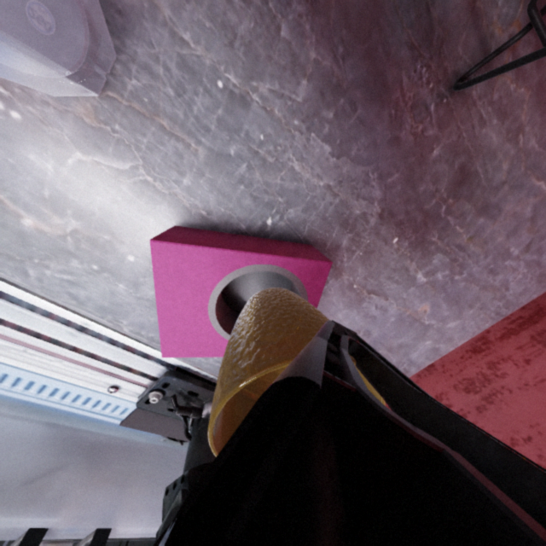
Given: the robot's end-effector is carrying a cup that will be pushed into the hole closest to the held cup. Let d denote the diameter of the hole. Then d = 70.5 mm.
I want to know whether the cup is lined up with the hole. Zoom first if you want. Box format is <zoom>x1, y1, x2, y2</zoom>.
<zoom>160, 210, 370, 420</zoom>
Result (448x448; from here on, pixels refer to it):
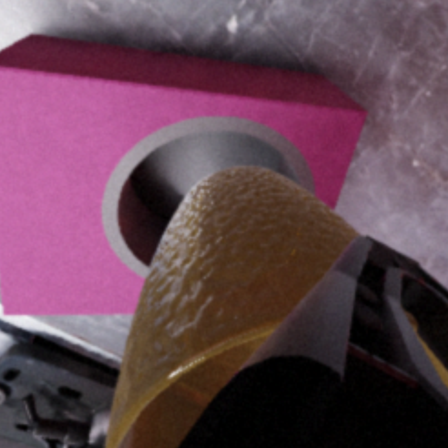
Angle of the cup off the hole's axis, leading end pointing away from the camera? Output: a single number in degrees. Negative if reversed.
5
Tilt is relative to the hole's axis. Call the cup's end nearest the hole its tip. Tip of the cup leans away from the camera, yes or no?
Yes
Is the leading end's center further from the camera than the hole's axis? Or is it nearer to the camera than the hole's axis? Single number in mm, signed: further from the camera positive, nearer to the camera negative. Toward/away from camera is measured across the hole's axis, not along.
4.9
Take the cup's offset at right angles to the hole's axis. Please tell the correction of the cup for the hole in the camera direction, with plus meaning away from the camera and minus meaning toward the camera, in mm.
-4.9 mm
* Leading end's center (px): (241, 223)
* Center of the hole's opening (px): (213, 214)
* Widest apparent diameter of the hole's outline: 186 px
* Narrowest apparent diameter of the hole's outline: 149 px
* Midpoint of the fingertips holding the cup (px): (301, 387)
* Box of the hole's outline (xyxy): [117, 131, 302, 282]
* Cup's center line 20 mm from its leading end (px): (250, 257)
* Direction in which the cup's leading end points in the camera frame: [-0.14, -0.35, 0.93]
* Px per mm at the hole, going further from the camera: 2.1
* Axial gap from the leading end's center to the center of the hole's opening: 3.0 mm
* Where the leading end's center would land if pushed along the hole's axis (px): (240, 218)
